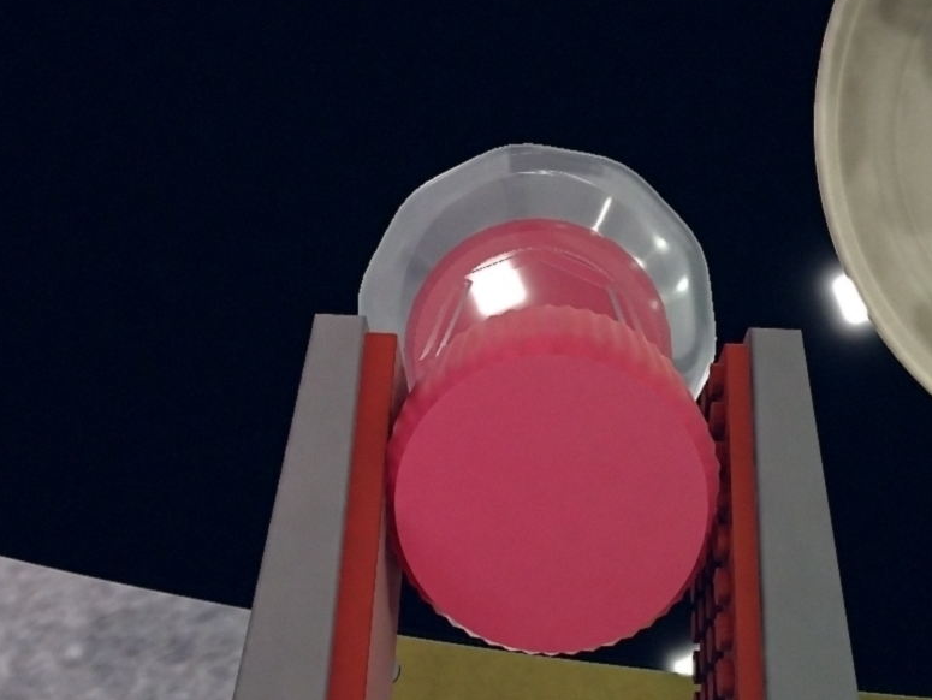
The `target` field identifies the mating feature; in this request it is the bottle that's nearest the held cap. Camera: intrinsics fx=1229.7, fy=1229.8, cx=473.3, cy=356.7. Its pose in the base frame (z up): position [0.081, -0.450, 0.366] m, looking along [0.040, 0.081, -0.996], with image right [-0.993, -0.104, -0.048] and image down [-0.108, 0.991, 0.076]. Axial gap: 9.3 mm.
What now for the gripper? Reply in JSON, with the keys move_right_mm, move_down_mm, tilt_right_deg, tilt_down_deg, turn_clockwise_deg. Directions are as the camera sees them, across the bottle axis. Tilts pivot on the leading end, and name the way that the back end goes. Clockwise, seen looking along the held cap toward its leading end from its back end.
{"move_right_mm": -1.2, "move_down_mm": -8.3, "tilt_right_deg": 0, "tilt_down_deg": -7, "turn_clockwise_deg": 0}

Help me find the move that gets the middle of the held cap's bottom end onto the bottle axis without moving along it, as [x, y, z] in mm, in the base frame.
[2.0, -8.2, 0.0]

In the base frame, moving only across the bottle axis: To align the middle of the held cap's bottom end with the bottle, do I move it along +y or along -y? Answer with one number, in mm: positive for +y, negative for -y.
-8

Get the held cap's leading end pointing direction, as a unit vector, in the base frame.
[0.01, -0.13, -0.99]

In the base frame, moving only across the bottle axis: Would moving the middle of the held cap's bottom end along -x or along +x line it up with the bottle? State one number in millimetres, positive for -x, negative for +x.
-2
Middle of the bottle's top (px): (537, 364)
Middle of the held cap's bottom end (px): (549, 455)
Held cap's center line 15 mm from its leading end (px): (550, 503)
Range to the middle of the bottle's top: 13.1 cm
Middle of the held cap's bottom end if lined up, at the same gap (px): (538, 371)
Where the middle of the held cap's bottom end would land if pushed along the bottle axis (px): (548, 441)
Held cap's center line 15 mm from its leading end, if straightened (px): (551, 482)
